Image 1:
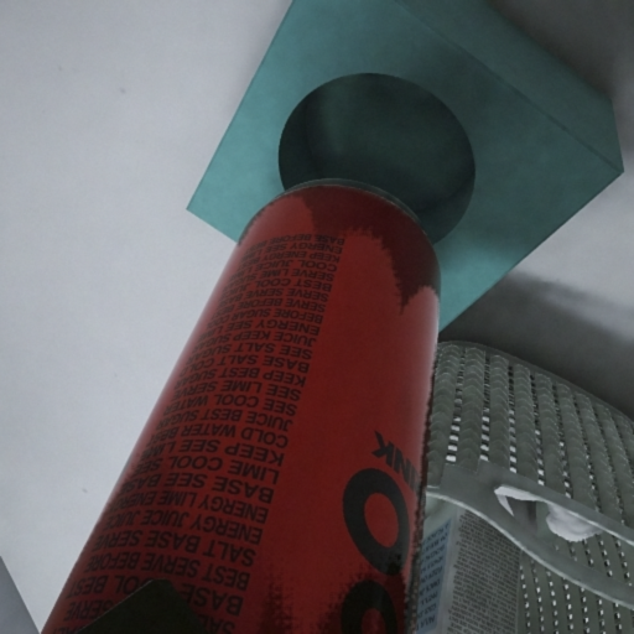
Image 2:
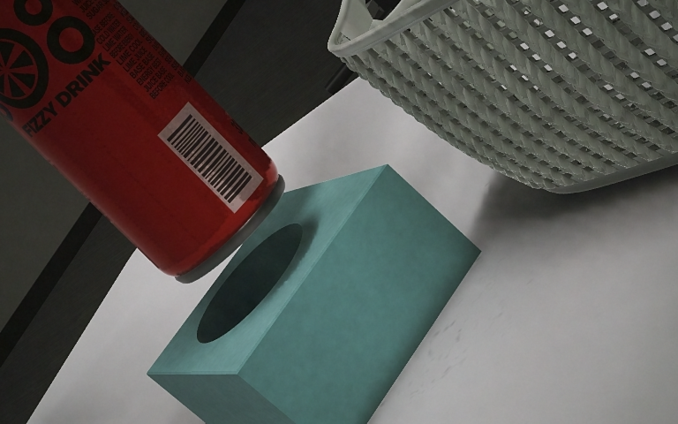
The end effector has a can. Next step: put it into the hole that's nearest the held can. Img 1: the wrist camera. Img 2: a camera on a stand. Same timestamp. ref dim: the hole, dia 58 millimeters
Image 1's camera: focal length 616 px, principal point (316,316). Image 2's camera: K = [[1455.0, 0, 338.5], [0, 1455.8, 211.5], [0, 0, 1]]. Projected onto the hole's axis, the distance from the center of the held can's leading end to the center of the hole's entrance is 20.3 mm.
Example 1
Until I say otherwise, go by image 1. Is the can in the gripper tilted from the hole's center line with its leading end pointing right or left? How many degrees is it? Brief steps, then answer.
Leading end at (341,259)
50 mm back along its center line: (305,388)
If it were straight, that would be at (286,383)
The difference has a component of 19.3 px right
At about 4.39 px/mm, that's 19.3 / 4.39 = 4.4 mm
Its tail end leans asin(4.4 / 50) = 5° that way, so its leading end points left
So: left, 5°
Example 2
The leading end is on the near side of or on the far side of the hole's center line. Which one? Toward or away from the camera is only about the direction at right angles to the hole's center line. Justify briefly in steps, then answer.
Image 1: leading end at (341,259), hole at (372,174)
Image 2: leading end at (234,233), hole at (249,282)
Let g be the gap along the axis, d the offset away from image 1's camera, and s the offset to the right in image 1
s ≈ 1.8 mm
In image 1 it looks 25.1 mm out along the axis: 0.5 g + 0.87 d - 0.01 s = 25.1
In image 2 it looks 15.8 mm out along the axis: 0.96 g - 0.23 d + 0.13 s = 15.8
Solving: g = 20.3 mm, d = 17.2 mm
So: far side
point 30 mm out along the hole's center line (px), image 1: (347,229)
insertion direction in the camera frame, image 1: [0.28, -0.63, 0.72]
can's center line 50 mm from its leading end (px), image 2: (137,135)
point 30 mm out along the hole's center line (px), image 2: (190,231)
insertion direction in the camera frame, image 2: [0.71, 0.64, 0.28]
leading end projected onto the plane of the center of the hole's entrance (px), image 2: (274,268)
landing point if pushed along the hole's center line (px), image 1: (357,222)
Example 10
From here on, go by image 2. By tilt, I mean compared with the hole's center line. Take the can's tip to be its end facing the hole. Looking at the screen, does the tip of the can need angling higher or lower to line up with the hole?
Higher
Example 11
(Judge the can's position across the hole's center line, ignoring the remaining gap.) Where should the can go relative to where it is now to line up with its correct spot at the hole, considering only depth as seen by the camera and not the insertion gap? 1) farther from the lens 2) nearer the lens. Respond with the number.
1
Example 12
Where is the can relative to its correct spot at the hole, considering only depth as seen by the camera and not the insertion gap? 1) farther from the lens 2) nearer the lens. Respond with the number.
2
